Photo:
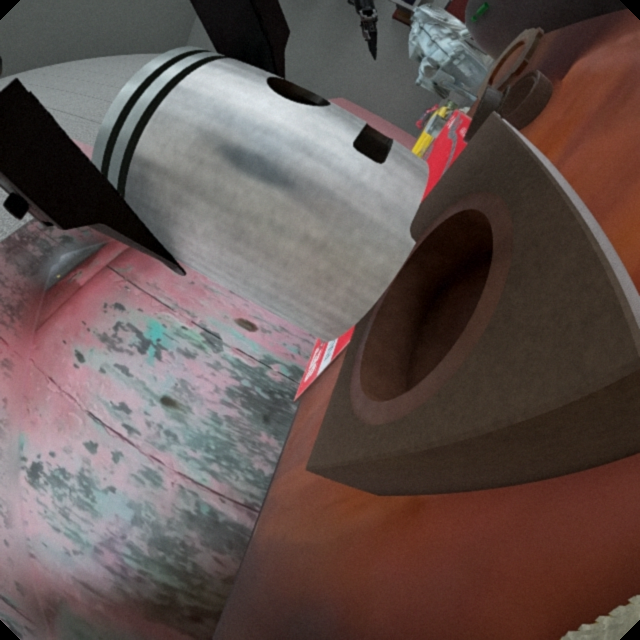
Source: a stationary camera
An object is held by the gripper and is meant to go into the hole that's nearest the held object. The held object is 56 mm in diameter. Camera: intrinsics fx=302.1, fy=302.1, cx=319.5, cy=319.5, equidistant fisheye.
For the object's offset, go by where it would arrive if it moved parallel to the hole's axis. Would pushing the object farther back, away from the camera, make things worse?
Yes

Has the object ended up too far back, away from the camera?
Yes

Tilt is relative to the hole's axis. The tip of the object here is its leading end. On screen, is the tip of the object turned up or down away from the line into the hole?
down

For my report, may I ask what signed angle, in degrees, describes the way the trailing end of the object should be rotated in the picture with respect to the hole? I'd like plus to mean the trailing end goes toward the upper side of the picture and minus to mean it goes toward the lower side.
-2°

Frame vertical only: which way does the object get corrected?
Toward the bottom

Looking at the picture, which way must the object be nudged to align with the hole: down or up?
Down

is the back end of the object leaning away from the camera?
no

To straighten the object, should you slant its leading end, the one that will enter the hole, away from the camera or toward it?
toward
